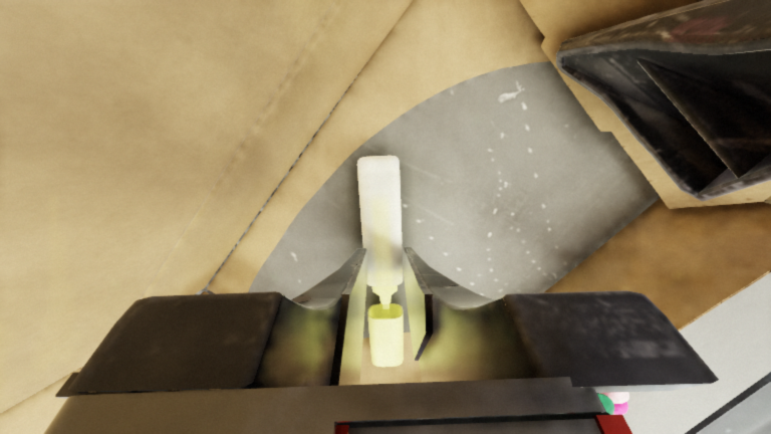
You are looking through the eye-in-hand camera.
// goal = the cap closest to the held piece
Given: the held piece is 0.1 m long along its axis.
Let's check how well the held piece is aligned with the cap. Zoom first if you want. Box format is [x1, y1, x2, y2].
[320, 230, 430, 340]
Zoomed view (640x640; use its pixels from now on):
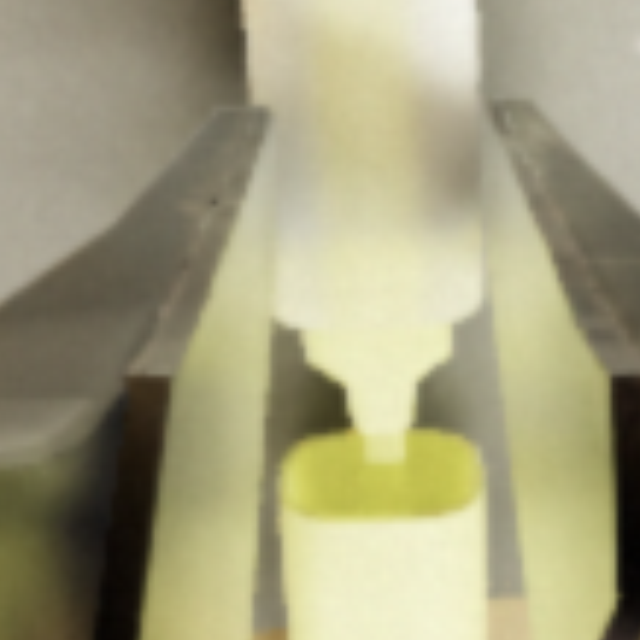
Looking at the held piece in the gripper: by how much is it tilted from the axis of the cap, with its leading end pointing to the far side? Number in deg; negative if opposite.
2
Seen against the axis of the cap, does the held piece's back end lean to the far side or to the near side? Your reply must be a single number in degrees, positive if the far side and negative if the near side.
-2
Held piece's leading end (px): (384, 458)
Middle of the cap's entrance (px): (380, 473)
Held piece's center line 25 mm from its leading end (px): (374, 271)
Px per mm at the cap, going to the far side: 5.8
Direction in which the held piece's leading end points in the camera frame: [0.04, 0.94, 0.33]
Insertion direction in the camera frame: [0.04, 0.95, 0.31]
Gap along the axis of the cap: 2 mm
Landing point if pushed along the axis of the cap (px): (385, 472)
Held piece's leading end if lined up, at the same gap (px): (380, 459)
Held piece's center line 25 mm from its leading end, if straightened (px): (375, 268)
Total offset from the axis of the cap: 1 mm
